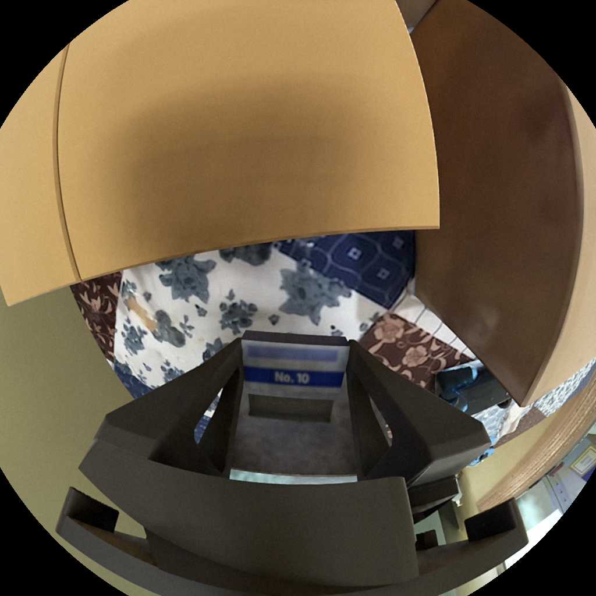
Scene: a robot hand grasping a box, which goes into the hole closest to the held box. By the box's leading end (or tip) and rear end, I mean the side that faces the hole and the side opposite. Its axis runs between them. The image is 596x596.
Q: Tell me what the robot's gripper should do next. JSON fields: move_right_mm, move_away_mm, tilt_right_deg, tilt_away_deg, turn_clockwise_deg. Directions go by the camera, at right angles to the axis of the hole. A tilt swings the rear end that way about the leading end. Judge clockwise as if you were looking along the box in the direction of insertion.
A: {"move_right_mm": -0.3, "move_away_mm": 2.7, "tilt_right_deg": 1, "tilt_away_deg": -11, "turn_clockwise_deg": 1}

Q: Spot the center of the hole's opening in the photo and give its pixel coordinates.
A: [290, 408]

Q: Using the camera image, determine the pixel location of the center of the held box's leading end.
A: [292, 385]

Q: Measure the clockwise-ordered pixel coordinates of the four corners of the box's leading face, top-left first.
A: [249, 375], [336, 379], [340, 393], [245, 388]

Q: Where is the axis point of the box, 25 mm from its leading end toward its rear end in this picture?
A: [295, 343]

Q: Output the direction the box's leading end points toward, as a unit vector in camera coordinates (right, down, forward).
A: [-0.07, 0.97, 0.24]

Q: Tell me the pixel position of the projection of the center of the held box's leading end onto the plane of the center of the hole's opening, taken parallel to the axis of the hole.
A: [290, 412]

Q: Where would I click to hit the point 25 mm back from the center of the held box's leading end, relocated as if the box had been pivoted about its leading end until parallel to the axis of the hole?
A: [296, 348]
